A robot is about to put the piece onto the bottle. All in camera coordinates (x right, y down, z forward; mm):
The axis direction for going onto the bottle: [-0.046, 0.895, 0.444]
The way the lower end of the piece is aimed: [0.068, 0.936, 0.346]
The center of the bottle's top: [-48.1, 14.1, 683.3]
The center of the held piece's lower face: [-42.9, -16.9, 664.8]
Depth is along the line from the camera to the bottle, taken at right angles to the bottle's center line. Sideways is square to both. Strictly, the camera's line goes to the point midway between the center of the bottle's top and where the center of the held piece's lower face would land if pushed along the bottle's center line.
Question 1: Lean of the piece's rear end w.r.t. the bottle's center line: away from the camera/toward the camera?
Away

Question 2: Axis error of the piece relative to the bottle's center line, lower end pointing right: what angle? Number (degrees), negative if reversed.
6

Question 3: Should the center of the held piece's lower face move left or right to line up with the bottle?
Left

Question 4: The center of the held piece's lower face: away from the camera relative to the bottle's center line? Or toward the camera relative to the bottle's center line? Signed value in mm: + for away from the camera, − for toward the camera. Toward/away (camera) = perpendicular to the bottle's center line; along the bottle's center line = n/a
-3
